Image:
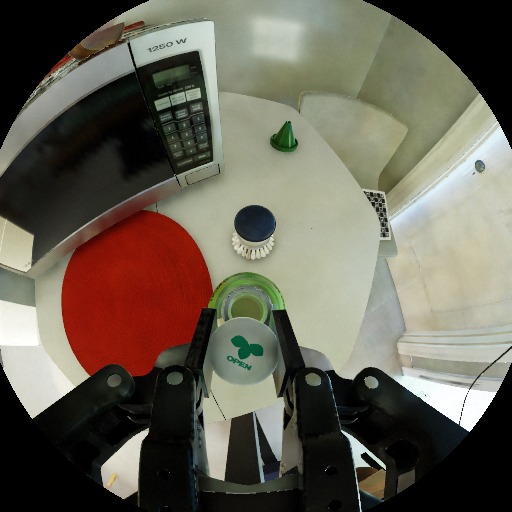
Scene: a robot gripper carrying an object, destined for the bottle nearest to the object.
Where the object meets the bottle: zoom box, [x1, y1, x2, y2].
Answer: [160, 260, 320, 420]
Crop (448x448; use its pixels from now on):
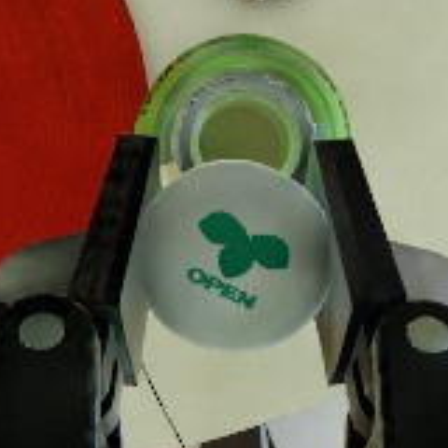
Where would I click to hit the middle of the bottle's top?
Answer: [246, 143]
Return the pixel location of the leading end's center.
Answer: [232, 242]
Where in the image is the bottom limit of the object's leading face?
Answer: [233, 322]
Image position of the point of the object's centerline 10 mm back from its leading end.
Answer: [233, 253]
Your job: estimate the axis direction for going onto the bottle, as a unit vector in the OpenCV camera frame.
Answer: [-0.06, 0.30, 0.95]
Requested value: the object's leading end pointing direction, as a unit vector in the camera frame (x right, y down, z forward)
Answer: [-0.08, 0.30, 0.95]
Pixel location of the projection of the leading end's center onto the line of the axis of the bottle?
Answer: [246, 143]
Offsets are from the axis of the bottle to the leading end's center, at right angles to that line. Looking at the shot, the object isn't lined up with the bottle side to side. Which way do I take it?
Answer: Right
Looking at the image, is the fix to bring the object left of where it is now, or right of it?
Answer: The fix is to bring it right.
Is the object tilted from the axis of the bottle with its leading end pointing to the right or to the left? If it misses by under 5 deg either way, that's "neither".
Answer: neither
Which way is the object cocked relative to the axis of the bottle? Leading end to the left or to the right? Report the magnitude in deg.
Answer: 1 deg left
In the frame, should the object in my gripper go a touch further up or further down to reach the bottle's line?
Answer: up
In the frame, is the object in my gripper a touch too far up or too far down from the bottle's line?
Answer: down
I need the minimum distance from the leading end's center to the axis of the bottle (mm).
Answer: 17.9
